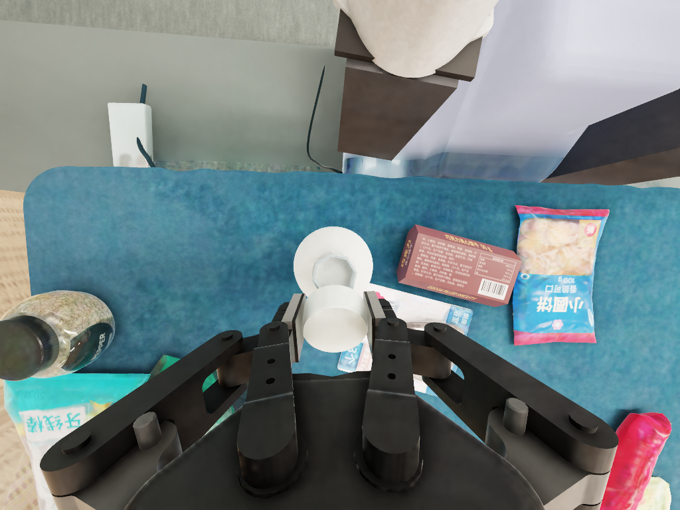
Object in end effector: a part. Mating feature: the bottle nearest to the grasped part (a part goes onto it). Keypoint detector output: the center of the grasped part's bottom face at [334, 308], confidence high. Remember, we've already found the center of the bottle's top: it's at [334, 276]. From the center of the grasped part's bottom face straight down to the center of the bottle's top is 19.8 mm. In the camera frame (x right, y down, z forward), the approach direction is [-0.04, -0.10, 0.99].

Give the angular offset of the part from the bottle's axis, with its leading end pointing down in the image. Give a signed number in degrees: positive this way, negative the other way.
-25

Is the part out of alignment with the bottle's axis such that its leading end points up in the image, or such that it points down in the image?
up

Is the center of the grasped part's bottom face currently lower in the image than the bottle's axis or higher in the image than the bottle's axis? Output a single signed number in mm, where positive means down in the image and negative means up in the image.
+15.6

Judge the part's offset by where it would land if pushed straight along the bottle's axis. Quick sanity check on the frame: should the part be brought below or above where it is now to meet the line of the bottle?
Above

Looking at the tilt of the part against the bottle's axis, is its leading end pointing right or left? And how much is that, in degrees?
0°
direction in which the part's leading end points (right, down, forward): [-0.04, -0.51, 0.86]
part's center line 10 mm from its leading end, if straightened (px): [334, 314]
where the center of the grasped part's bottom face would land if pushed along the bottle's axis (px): [333, 299]
